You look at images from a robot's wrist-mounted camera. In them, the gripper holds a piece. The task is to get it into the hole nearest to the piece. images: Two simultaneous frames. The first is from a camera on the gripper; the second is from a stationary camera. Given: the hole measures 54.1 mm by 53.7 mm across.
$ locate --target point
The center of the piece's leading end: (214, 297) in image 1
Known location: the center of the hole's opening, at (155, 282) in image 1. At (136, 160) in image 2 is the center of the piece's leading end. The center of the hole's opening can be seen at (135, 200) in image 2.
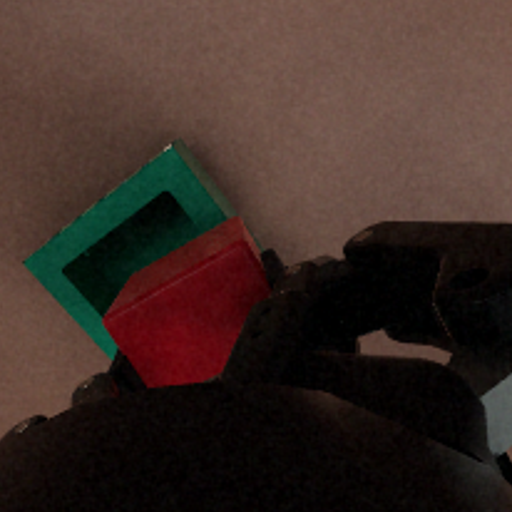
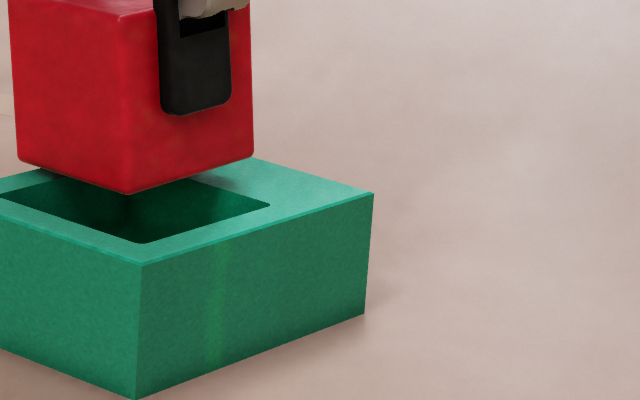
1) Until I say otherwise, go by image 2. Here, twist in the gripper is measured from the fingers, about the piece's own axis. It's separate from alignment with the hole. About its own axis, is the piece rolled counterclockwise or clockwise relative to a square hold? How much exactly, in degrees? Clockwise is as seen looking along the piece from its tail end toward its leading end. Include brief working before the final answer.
Across its leading end, its midline runs from (69, 179) to (198, 141)
Square in the fingers, that would run from (69, 179) to (199, 141)
So it's rolled about 0°
Answer: 0°
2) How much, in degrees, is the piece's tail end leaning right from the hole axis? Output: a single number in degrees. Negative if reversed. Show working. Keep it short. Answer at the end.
Leading end at (136, 160)
30 mm back along its center line: (131, 57)
If it were straight, that would be at (141, 56)
The difference has a component of 9.8 px left
At about 3.61 px/mm, that's 9.8 / 3.61 = 2.7 mm
Its tail end leans asin(2.7 / 30) = 5° that way, so its leading end points right
Answer: -5
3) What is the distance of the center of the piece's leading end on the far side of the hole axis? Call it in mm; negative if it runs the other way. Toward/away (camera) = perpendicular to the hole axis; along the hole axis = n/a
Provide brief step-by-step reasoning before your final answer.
Image 2: leading end at (136, 160), hole at (135, 200)
Image 1: leading end at (214, 297), hole at (155, 282)
Let g be the gap along the axis, d the offset away from image 2's camera, and s the offset to the right in image 2
s ≈ -0.3 mm
In image 2 it looks 11.3 mm out along the axis: 0.95 g + 0.3 d = 11.3
In image 1 it looks 23.3 mm across the axis (right is positive): 0.99 d + 0.14 s = 23.3
Solving: g = 4.4 mm, d = 23.6 mm
Answer: +23.6
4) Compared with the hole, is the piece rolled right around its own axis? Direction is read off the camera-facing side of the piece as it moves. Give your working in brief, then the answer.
Across its leading end, its midline runs from (69, 179) to (198, 141)
Matched to the hole, that would run from (76, 181) to (192, 139)
So it's rolled about 6° left
Answer: No
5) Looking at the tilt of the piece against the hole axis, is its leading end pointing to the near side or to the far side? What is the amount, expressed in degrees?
Far side, 1°
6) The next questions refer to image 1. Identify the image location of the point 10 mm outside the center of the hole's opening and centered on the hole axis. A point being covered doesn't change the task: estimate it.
(152, 292)
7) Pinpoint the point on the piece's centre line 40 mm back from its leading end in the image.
(213, 336)
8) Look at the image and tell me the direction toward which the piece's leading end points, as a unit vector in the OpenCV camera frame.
[0.01, -0.23, 0.97]
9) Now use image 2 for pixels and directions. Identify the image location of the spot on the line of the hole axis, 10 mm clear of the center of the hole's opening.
(136, 165)
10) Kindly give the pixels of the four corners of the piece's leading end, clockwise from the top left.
(15, 162), (143, 125), (256, 158), (127, 198)
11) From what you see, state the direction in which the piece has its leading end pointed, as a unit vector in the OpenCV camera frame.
[0.02, 0.95, 0.32]
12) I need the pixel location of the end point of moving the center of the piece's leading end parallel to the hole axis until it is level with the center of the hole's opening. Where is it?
(135, 175)
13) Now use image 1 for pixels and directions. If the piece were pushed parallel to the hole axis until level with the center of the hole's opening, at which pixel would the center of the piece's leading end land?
(214, 293)
